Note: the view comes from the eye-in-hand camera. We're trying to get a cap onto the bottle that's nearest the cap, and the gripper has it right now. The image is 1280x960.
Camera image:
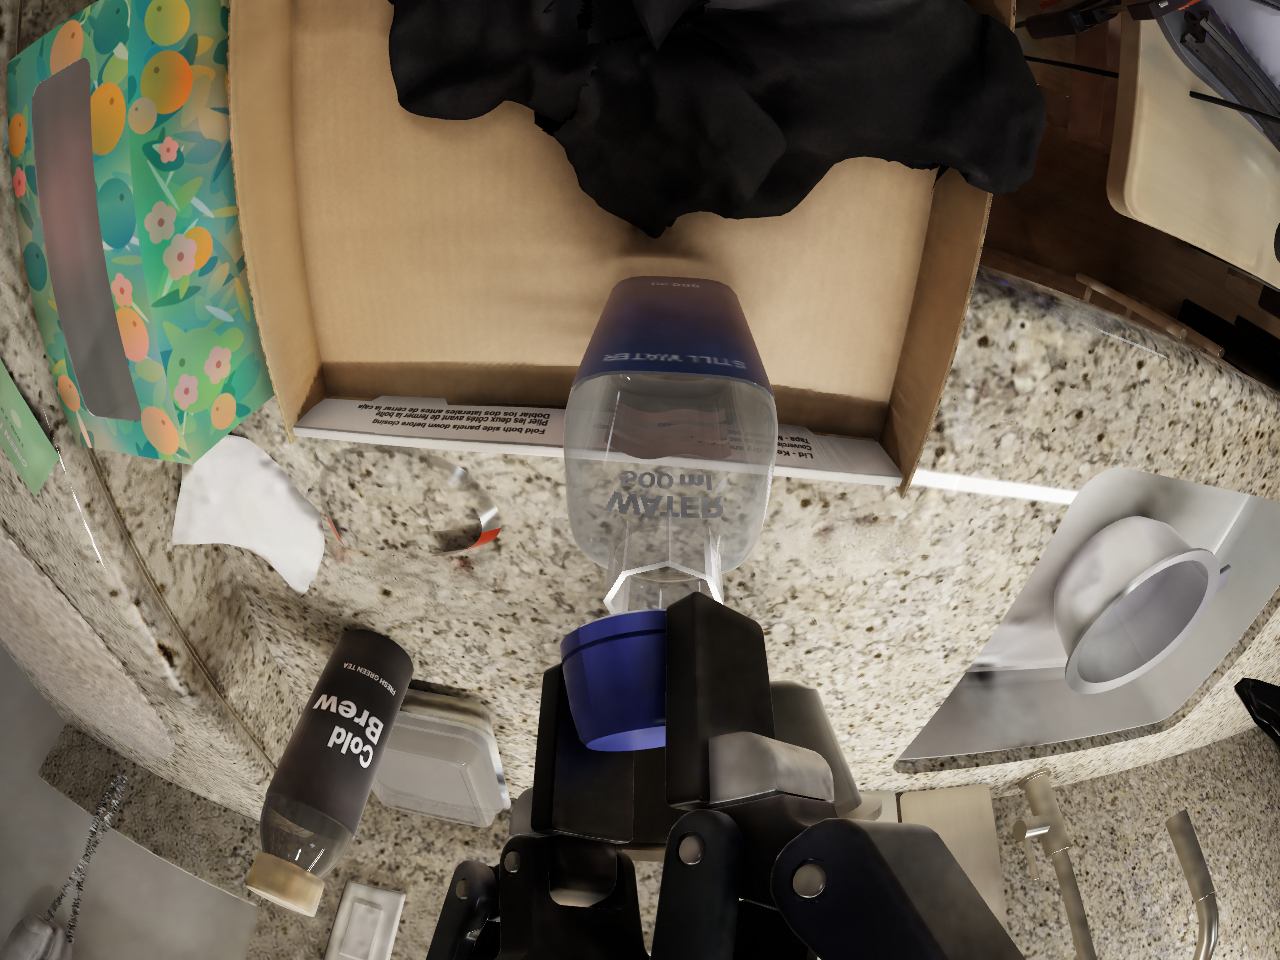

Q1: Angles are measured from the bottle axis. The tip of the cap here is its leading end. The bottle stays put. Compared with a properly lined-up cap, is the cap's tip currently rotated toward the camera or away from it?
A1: The tip is rotated 20° toward the camera.

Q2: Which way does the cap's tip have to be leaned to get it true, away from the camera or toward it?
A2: Away

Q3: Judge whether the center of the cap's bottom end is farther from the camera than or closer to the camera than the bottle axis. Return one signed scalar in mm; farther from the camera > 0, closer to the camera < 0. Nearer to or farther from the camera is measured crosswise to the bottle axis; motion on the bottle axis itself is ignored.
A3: 0.8

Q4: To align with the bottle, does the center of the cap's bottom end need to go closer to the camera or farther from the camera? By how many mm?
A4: 0.8 mm closer

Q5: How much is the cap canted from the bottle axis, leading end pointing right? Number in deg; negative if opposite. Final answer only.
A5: -11

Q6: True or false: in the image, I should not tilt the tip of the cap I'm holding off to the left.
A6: True
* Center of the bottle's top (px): (664, 605)
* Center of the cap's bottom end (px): (635, 637)
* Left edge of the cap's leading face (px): (558, 645)
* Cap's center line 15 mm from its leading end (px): (645, 707)
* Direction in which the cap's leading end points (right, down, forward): [-0.13, -0.81, 0.58]
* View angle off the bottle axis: 47 deg
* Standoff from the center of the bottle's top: 8.6 mm
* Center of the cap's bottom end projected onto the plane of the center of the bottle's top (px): (638, 606)
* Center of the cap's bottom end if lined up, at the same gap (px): (663, 636)
